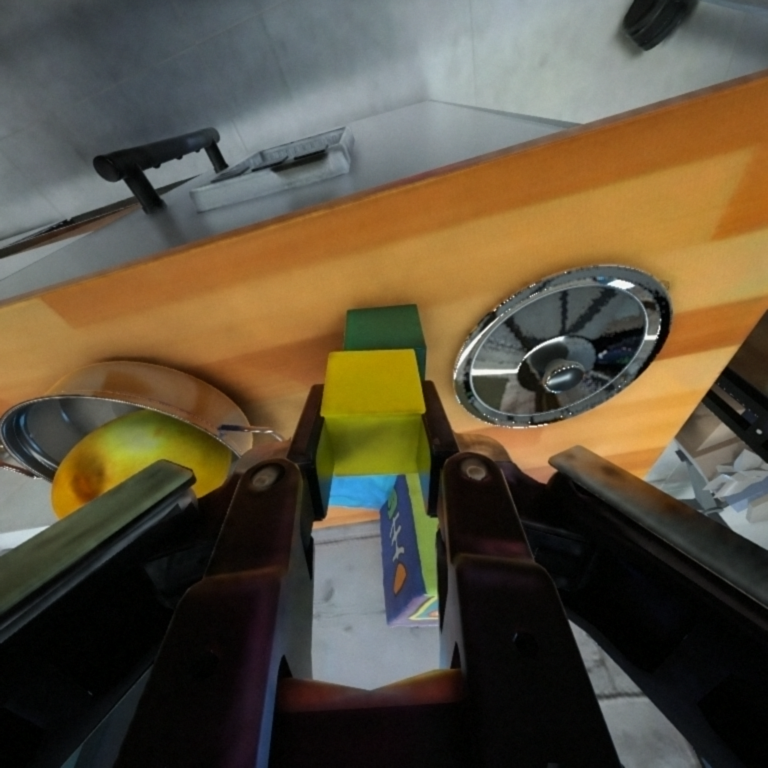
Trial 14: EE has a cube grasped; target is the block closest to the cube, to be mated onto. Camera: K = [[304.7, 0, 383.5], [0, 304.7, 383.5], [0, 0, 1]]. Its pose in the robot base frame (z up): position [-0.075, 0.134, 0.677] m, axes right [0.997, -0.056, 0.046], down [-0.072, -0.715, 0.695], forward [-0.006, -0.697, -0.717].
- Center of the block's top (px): [386, 381]
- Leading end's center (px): [373, 383]
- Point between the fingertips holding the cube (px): [374, 402]
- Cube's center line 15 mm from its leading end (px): [374, 414]
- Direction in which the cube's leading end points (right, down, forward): [-0.04, -0.68, 0.73]
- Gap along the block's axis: 1 mm
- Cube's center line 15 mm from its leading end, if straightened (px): [374, 414]
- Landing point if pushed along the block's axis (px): [373, 380]
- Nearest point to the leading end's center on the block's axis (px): [386, 384]
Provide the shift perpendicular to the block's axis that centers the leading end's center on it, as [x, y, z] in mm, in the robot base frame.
[4.9, -1.0, 0.0]
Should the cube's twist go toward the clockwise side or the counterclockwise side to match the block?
counterclockwise
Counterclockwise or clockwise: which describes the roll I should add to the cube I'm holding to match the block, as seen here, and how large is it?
Counterclockwise, 3°.
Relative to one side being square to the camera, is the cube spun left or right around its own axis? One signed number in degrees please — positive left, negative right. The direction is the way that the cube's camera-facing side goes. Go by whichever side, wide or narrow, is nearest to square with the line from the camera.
1
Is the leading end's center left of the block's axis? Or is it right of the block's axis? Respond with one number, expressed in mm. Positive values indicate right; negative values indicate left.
-5
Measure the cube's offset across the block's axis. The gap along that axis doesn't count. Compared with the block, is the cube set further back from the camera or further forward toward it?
Further forward
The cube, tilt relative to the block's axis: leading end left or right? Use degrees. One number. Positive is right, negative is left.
0
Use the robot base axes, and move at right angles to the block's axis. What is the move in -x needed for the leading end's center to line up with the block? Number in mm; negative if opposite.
-5
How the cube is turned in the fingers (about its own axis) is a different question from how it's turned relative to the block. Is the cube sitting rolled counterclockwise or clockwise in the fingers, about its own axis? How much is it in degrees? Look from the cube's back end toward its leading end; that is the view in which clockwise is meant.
0 degrees
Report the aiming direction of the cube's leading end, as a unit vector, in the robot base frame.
[0.01, -0.02, -1.00]
